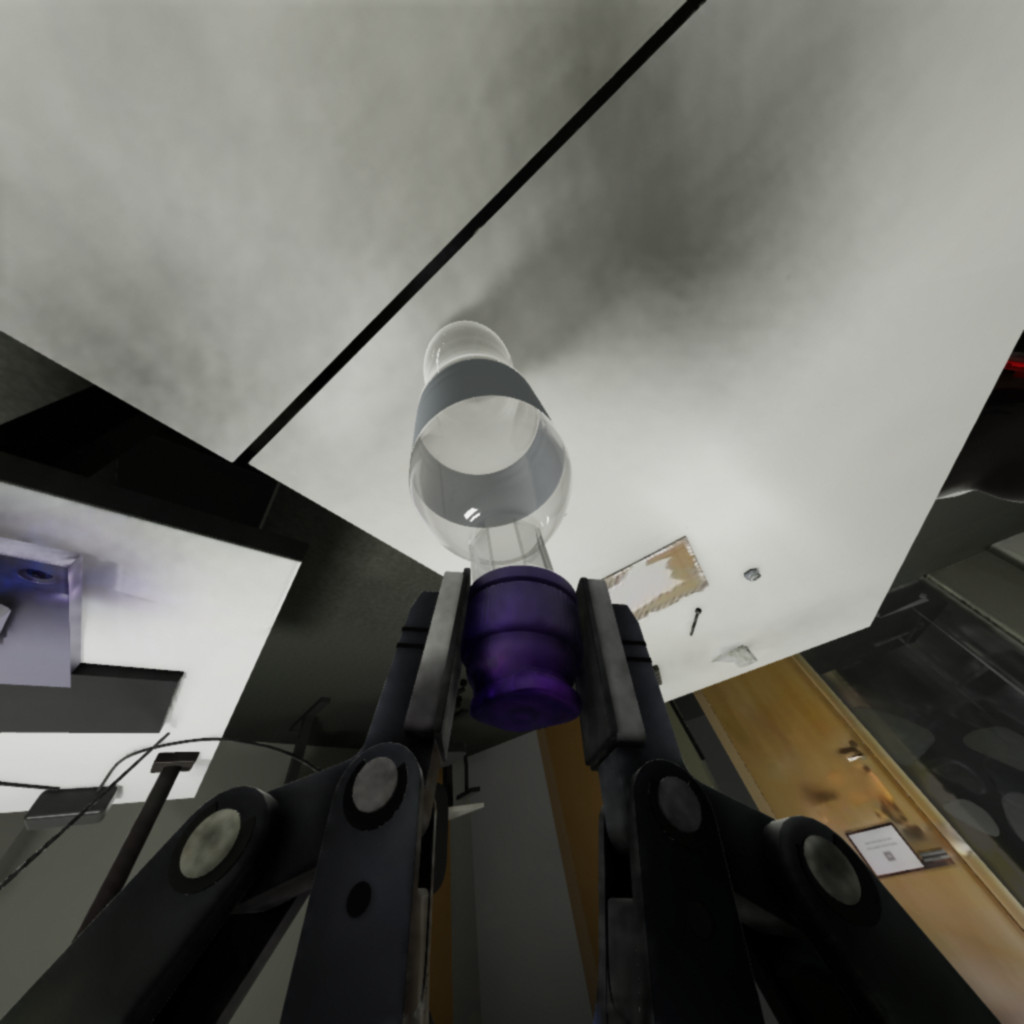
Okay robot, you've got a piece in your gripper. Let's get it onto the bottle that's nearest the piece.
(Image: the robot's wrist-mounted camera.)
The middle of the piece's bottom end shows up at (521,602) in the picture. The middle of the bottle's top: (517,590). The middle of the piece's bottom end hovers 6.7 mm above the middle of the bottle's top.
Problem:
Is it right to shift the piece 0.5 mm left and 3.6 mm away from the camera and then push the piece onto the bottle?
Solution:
Not yet. Swing the piece's back end 11 degrees right and 6 degrees away from the camera, pivoting on its leading end. Then make that move, and push it straight on.
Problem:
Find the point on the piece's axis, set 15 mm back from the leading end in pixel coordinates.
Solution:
(521,653)
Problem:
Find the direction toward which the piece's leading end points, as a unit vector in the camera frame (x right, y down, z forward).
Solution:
[0.03, -0.61, 0.80]
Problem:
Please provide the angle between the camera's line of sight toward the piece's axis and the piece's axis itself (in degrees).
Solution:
54 degrees
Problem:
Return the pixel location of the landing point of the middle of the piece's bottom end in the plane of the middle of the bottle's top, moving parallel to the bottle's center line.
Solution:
(517,583)
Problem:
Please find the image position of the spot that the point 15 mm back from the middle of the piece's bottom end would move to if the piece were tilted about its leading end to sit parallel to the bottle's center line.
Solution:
(533,654)
